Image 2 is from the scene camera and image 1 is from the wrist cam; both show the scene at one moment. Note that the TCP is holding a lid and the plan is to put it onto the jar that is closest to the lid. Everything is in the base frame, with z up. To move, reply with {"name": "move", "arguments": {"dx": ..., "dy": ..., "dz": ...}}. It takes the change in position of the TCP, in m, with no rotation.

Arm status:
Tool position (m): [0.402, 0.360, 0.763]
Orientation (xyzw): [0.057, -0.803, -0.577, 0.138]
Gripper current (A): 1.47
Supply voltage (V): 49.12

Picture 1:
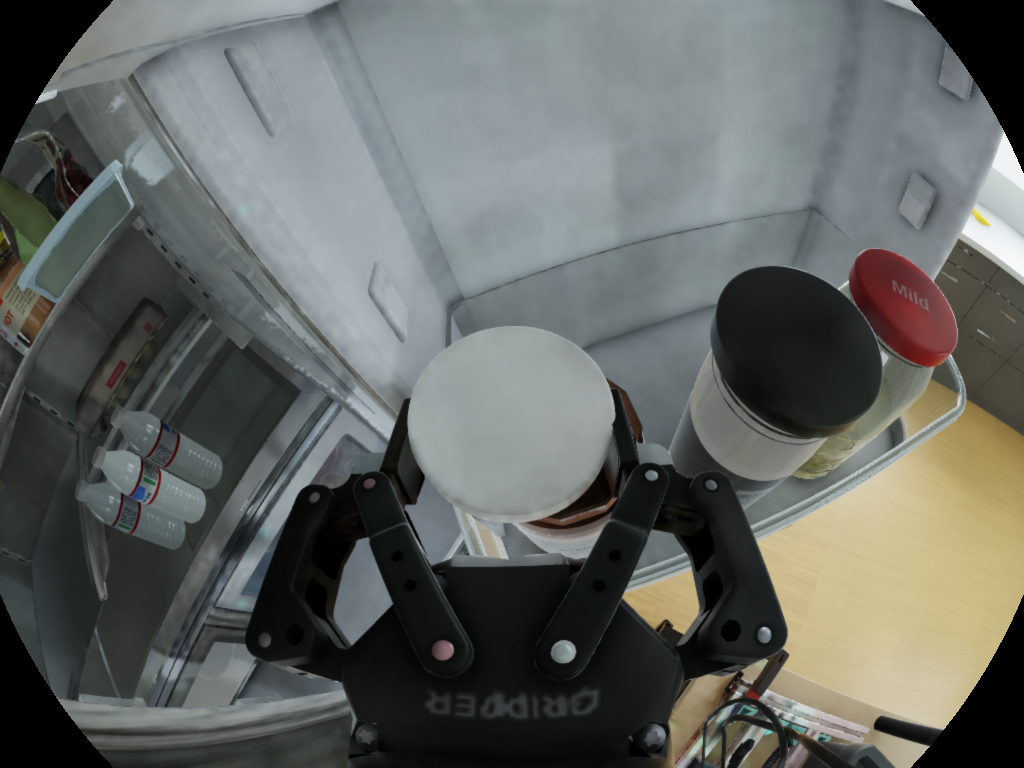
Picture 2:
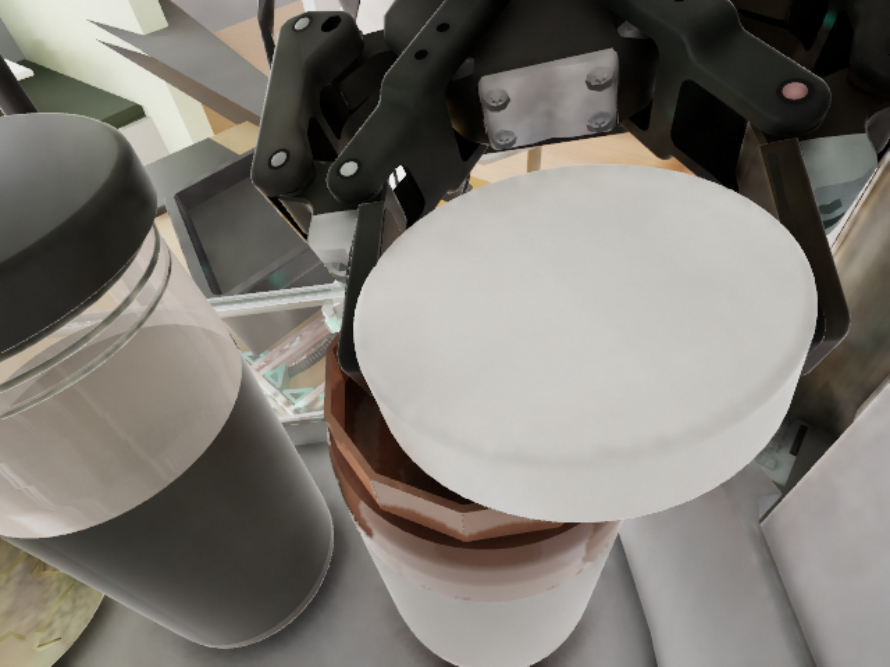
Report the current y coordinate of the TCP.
0.360 m
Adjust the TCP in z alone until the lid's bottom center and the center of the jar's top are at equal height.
{"name": "move", "arguments": {"dx": 0.000, "dy": 0.000, "dz": -0.009}}
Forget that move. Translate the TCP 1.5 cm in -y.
{"name": "move", "arguments": {"dx": 0.000, "dy": -0.015, "dz": 0.000}}
